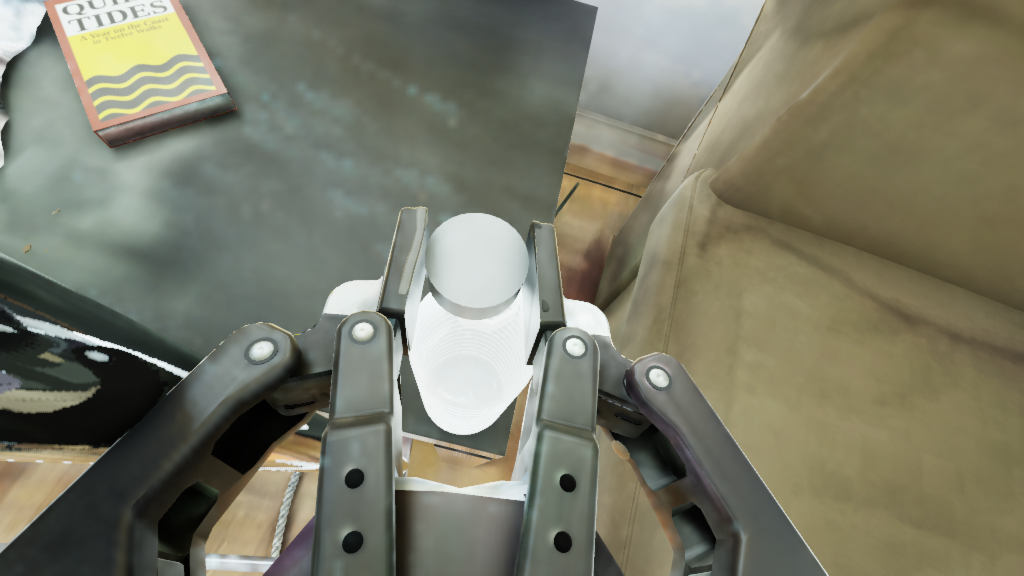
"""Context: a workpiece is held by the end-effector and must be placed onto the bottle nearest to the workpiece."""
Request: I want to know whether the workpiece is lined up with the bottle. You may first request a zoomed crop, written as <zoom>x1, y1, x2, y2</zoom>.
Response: <zoom>390, 180, 560, 350</zoom>
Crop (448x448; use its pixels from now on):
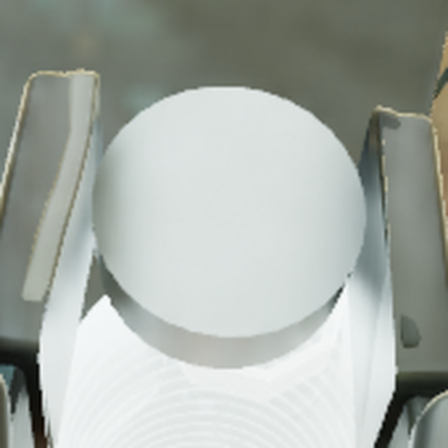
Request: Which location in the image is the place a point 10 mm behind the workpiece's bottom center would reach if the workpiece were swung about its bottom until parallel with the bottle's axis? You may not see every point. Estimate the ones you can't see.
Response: (230, 208)
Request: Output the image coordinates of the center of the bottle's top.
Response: (254, 288)
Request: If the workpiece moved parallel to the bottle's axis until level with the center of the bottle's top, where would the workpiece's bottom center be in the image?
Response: (219, 281)
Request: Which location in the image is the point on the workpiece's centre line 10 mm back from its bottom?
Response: (229, 213)
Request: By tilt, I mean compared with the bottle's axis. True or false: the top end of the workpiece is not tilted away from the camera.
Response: True
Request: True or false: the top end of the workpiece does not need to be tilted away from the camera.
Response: False
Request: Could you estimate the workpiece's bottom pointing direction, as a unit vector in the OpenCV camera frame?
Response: [-0.14, 0.35, 0.93]
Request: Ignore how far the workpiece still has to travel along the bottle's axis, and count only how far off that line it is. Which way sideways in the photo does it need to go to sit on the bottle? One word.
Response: right
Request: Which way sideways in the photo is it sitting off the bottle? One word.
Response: left
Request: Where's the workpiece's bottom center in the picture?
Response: (224, 248)
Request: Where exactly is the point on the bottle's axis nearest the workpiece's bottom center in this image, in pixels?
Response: (261, 256)
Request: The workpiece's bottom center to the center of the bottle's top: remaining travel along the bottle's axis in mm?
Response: 9.4 mm
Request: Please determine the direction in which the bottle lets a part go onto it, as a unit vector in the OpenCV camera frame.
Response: [-0.14, 0.41, 0.90]
